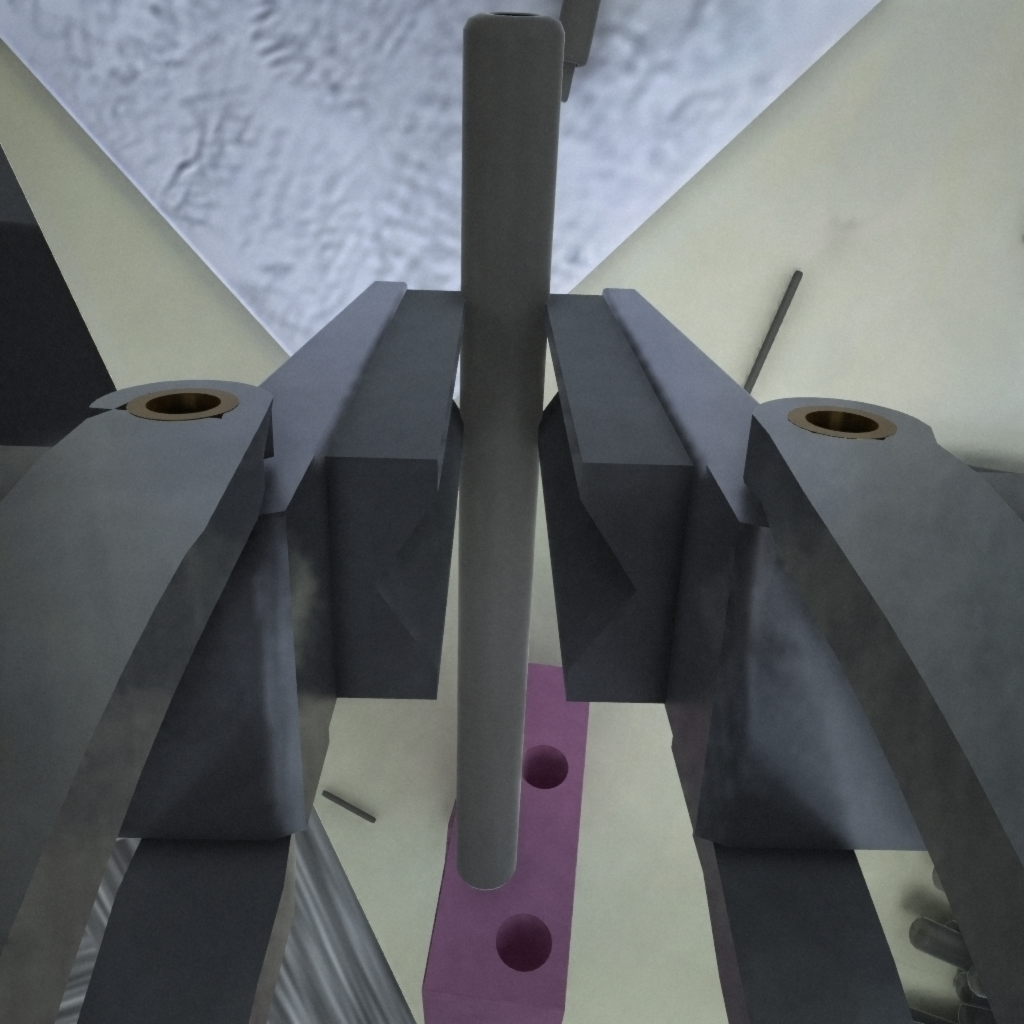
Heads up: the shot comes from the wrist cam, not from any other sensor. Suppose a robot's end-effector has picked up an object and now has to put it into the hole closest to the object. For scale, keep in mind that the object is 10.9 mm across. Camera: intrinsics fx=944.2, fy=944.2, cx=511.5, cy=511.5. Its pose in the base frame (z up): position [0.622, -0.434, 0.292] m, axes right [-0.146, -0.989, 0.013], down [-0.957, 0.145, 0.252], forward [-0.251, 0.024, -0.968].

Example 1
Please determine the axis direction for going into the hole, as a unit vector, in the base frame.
[-0.84, 0.16, -0.52]
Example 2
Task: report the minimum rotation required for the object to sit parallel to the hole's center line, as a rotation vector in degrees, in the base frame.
[-3, -14, 0]
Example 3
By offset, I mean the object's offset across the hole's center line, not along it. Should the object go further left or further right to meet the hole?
right
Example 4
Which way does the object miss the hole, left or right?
left
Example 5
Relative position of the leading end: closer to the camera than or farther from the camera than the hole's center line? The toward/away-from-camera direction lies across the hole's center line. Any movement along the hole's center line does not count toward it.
closer
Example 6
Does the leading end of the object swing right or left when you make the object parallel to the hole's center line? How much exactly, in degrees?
1 degree left
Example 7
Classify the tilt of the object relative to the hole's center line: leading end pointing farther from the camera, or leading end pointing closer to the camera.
closer
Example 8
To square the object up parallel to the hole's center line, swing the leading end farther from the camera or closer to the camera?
farther
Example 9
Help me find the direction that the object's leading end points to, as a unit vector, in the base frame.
[-0.94, 0.17, -0.29]
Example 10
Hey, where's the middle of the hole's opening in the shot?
(523, 942)
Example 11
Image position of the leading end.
(485, 868)
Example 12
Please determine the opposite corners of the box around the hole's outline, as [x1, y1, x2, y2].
[495, 913, 552, 971]
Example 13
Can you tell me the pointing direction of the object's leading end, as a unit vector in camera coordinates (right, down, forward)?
[-0.04, 0.86, 0.52]
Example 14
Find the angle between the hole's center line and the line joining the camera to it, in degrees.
20
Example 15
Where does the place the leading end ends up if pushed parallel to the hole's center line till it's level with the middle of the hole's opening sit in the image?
(481, 961)
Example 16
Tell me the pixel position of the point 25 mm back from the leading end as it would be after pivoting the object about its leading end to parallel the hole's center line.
(488, 802)
